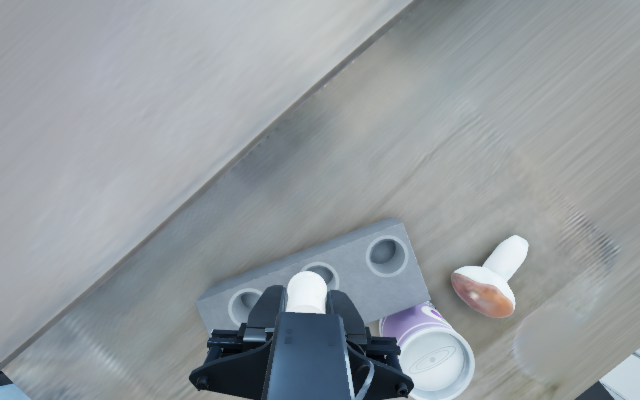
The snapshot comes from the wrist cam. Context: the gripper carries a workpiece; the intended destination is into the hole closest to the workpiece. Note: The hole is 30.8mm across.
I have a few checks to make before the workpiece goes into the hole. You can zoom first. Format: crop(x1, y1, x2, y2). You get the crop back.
crop(250, 240, 350, 340)
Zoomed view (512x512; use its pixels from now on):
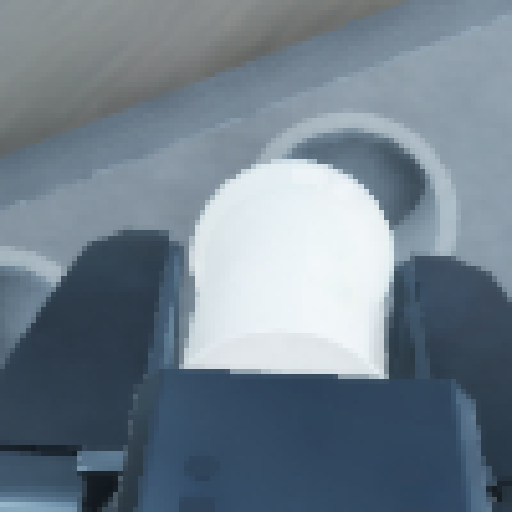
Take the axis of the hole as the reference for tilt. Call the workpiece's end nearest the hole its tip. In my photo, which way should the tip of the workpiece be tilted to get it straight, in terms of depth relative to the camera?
Away from the camera
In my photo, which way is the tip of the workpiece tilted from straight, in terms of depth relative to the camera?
Toward the camera
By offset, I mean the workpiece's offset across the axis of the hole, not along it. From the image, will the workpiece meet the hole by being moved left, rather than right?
No
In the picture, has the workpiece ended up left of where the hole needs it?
Yes
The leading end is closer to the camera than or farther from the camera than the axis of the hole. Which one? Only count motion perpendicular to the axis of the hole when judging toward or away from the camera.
Closer
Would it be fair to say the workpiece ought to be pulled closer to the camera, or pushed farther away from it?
pushed
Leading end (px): (292, 254)
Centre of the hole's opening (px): (348, 218)
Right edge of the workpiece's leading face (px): (392, 257)
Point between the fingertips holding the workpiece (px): (284, 309)
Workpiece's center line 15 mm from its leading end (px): (289, 305)
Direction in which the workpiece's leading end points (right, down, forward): [-0.01, -0.15, 0.99]
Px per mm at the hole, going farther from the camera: 5.8
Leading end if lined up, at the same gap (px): (349, 293)
